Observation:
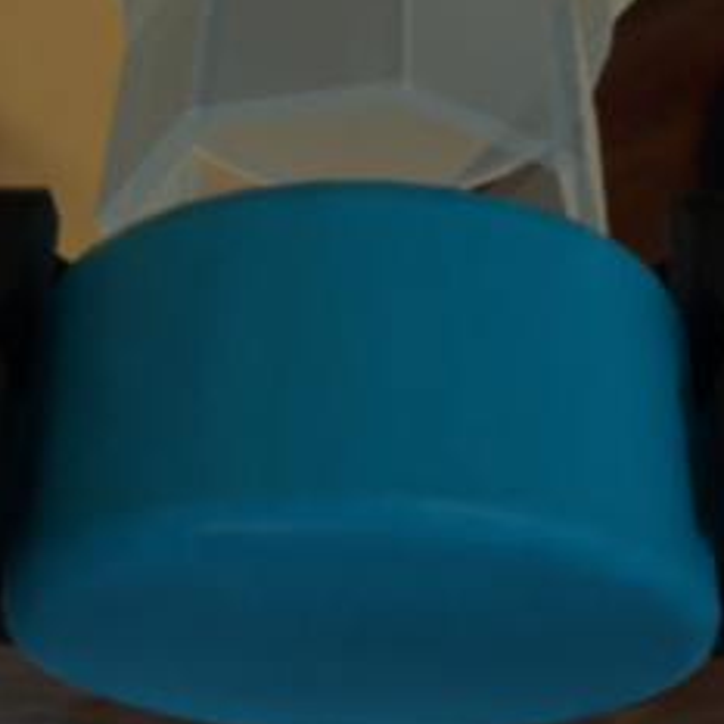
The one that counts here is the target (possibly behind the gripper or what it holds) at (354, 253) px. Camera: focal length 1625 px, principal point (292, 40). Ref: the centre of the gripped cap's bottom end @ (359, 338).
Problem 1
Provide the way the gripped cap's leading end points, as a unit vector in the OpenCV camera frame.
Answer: [0.03, -0.80, 0.60]
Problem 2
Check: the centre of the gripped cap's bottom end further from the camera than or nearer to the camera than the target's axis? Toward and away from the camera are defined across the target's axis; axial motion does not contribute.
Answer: further
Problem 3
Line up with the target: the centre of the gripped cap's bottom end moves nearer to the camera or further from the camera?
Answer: nearer
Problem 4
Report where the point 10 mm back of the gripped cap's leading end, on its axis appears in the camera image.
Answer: (357, 540)
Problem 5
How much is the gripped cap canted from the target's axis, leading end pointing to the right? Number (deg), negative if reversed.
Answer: -1
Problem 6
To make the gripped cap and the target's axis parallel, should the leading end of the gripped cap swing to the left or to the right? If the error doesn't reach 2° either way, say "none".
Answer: none
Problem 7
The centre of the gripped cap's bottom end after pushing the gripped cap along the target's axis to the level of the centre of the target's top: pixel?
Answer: (361, 281)
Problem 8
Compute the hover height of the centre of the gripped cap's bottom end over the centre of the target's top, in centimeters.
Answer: 0.34 cm
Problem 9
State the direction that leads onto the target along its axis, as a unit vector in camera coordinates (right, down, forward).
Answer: [0.06, -0.72, 0.69]
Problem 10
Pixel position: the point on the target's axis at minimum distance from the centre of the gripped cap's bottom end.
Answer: (352, 311)
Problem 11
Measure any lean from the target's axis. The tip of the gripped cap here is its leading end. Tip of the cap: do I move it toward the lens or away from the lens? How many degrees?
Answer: Away from the lens, 7°
